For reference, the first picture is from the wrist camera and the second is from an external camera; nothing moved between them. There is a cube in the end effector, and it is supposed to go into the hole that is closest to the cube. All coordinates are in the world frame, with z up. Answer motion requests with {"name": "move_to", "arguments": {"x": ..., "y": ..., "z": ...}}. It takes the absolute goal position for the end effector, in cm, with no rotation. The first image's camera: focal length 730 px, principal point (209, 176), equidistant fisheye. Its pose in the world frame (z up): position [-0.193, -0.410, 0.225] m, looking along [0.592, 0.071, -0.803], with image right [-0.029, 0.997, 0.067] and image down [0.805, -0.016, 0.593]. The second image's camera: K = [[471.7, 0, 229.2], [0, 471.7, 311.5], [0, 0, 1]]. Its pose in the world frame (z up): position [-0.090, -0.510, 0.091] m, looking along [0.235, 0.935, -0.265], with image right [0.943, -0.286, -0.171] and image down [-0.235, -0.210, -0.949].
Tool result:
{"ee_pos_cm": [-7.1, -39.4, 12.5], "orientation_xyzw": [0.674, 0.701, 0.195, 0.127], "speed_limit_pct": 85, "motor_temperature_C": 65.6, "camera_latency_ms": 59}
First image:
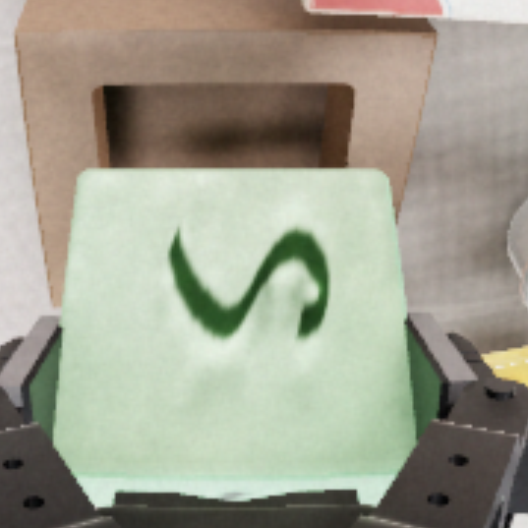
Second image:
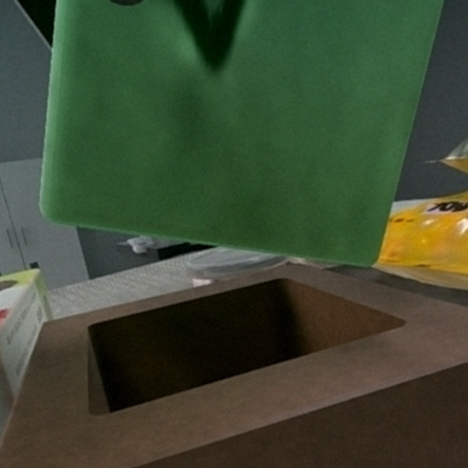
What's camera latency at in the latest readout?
59 ms
